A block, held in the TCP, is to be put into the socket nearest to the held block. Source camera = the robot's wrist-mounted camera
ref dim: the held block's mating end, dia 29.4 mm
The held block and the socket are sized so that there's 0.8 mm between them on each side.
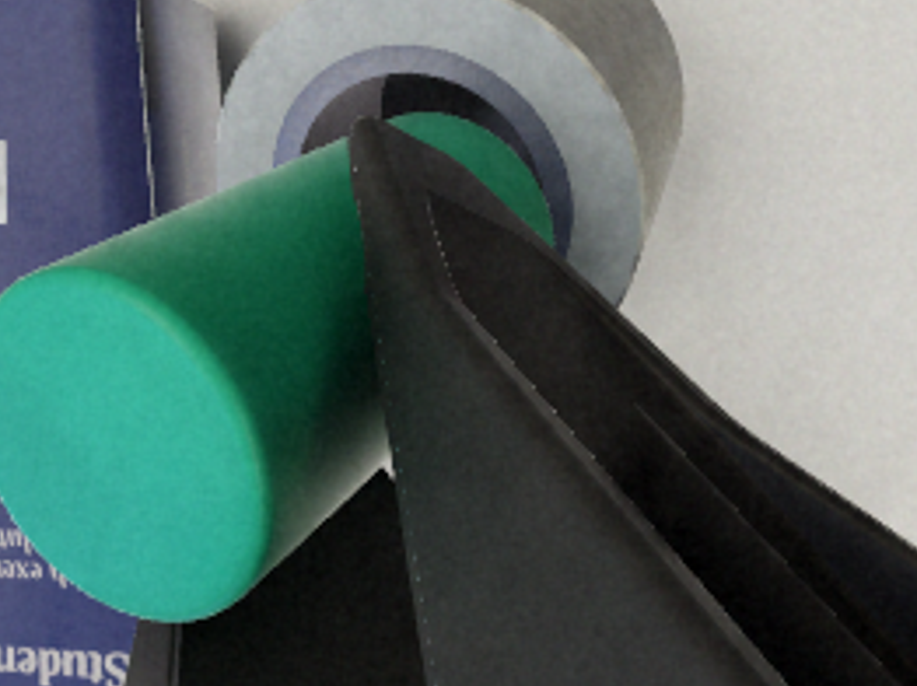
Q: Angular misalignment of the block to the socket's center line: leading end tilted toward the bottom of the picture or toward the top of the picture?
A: down

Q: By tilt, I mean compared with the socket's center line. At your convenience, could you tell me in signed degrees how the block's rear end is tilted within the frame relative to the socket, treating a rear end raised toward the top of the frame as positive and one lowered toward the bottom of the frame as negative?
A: +6°

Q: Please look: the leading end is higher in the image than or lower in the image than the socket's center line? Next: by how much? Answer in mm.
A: lower, 3 mm

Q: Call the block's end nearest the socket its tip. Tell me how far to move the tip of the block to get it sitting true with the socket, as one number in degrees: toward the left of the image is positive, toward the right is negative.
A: 7°

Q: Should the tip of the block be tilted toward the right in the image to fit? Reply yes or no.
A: no

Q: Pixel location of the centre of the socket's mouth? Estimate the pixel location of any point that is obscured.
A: [417, 199]

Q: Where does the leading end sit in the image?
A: [438, 234]

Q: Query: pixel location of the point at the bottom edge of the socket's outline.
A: [414, 315]

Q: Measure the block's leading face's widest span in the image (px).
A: 250 px

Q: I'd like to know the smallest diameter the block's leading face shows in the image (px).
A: 217 px

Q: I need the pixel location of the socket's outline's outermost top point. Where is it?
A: [419, 73]

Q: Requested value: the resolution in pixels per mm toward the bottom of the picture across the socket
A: 7.8

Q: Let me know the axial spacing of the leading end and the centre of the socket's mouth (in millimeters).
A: 3 mm

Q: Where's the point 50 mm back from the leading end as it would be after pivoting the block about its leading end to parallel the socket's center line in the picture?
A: [251, 476]

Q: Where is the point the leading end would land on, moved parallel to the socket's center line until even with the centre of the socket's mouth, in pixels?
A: [445, 225]

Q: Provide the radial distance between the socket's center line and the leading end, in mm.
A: 5 mm
